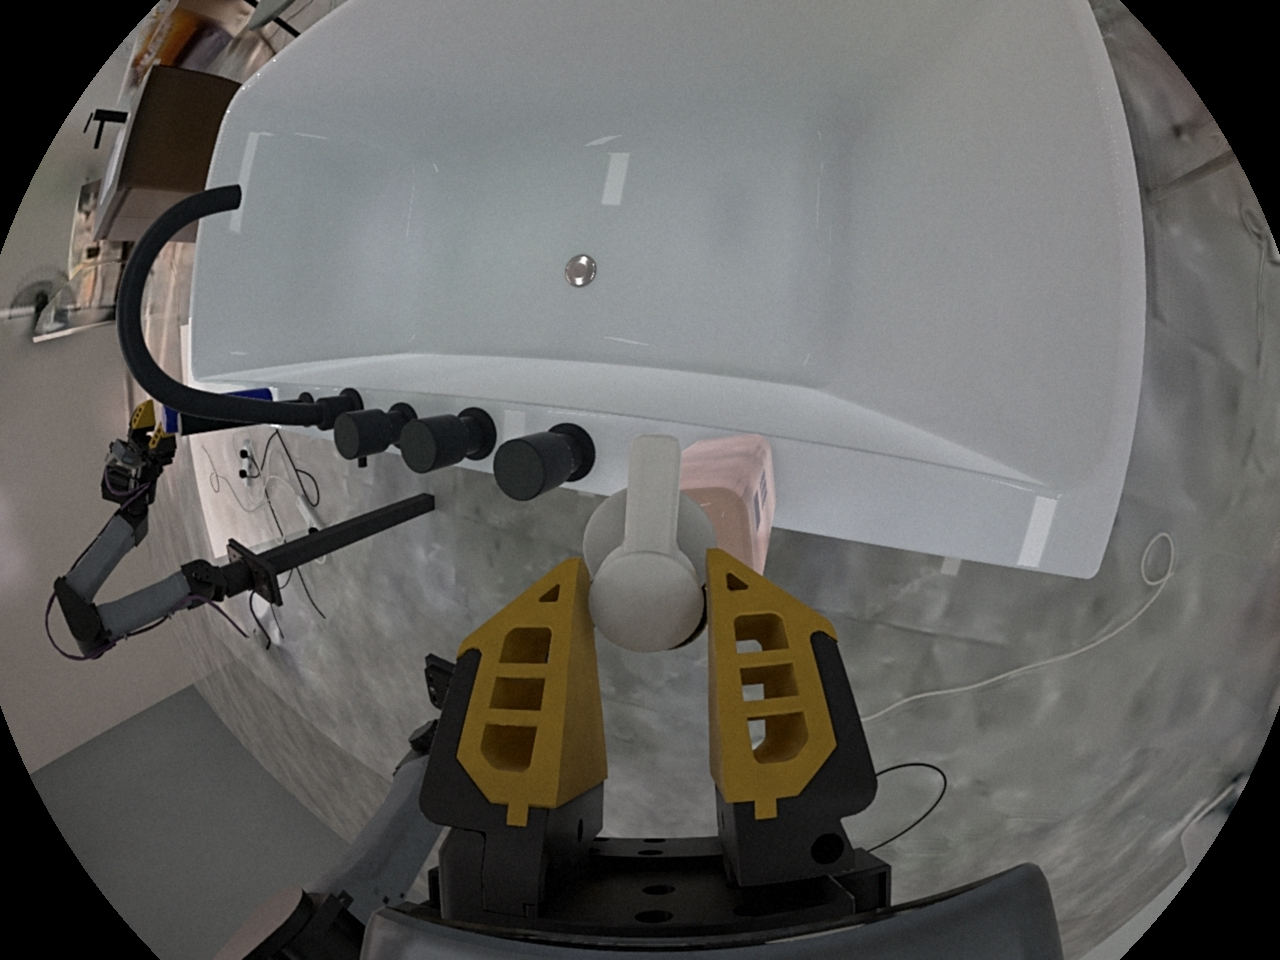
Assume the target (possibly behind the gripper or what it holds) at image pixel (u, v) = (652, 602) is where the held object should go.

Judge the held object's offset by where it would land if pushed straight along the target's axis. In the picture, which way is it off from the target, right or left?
right
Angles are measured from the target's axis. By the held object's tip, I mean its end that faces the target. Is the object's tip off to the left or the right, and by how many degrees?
The left, 16°
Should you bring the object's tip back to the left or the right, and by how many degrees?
The right, 16°
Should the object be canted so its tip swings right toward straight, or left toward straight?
Right
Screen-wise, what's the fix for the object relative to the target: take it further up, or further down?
Take it further down on the screen.
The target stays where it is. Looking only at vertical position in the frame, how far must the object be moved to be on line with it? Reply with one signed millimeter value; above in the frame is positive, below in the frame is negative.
-23.4 mm
